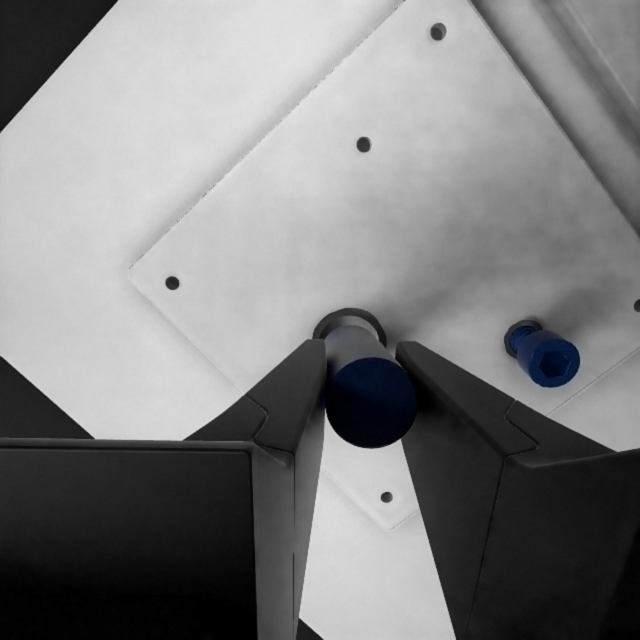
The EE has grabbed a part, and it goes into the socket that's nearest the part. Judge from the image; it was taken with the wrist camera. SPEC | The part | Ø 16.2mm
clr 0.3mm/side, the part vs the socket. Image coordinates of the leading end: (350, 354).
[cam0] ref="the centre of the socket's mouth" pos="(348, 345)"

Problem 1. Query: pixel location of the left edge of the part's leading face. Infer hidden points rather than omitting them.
(320, 360)
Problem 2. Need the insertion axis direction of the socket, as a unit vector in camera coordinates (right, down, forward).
[0.00, -0.28, 0.96]
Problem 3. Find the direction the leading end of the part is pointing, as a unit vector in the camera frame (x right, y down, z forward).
[-0.02, -0.11, 0.99]
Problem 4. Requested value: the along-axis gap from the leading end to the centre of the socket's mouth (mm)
7.1
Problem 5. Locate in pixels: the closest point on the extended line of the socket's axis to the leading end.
(350, 354)
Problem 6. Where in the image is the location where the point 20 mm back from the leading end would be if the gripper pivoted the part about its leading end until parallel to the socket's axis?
(355, 384)
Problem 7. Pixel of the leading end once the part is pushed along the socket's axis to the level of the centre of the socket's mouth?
(349, 345)
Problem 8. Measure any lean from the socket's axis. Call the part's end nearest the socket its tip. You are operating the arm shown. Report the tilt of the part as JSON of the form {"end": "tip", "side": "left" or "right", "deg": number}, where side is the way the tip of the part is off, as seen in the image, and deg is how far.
{"end": "tip", "side": "left", "deg": 3}
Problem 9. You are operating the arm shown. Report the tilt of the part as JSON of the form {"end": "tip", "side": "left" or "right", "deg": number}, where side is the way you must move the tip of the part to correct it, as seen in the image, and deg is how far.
{"end": "tip", "side": "right", "deg": 3}
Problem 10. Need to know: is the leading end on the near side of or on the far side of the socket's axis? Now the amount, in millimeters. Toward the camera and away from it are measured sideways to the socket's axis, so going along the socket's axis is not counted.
0.2 mm to the far side
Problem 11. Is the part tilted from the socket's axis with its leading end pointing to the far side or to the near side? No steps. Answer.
Far side
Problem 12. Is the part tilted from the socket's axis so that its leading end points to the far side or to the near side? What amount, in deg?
10° to the far side
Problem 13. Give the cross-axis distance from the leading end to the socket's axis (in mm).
0.2
